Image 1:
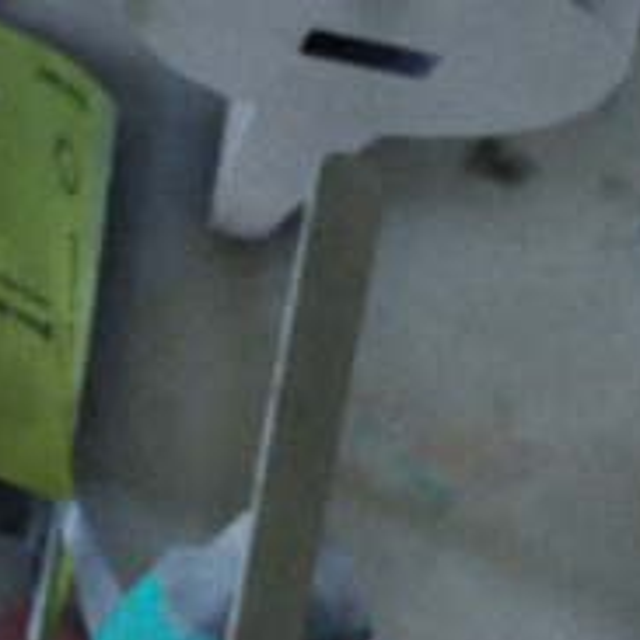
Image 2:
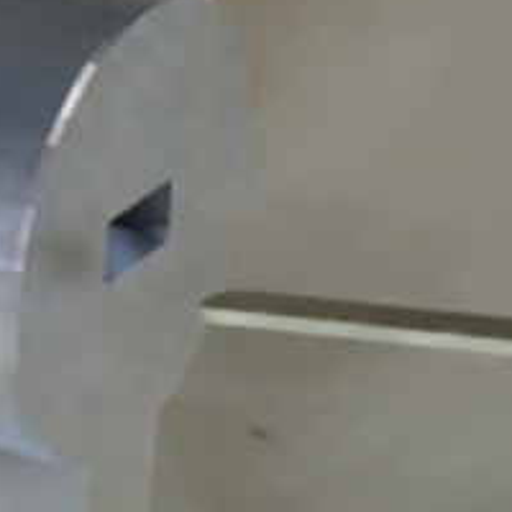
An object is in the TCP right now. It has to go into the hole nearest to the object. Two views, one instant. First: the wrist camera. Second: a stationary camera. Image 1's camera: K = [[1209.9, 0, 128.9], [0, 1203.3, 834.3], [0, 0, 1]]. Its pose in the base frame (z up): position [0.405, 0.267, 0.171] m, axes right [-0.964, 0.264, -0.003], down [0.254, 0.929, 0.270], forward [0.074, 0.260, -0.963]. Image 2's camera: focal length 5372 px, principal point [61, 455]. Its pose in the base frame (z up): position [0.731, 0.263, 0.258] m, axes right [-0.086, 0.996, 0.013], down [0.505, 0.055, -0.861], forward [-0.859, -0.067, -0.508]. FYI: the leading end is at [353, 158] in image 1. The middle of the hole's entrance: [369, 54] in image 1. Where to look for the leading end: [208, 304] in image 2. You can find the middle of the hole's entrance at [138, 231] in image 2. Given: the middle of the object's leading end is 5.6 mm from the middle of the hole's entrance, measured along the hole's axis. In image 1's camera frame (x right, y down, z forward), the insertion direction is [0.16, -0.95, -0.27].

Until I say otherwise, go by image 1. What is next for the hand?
Swing the object's tail end 10° away from the camera, pivoting on its leading end. Twist it 8° counterclockwise, as seen from its tail end. Move the object 5 mm toward the camera. Then slide it straight in.
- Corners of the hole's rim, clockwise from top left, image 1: [310, 28], [444, 57], [423, 79], [296, 52]
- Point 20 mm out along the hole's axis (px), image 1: [313, 339]
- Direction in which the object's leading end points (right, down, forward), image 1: [0.17, -0.98, -0.09]
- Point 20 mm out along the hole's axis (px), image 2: [378, 299]
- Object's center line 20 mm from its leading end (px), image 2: [447, 330]
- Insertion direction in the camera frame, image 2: [-0.87, -0.26, 0.42]
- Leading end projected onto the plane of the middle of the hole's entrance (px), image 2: [143, 285]
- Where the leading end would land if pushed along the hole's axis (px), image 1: [369, 79]
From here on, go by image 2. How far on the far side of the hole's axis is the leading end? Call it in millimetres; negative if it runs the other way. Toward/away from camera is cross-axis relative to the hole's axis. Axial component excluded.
3
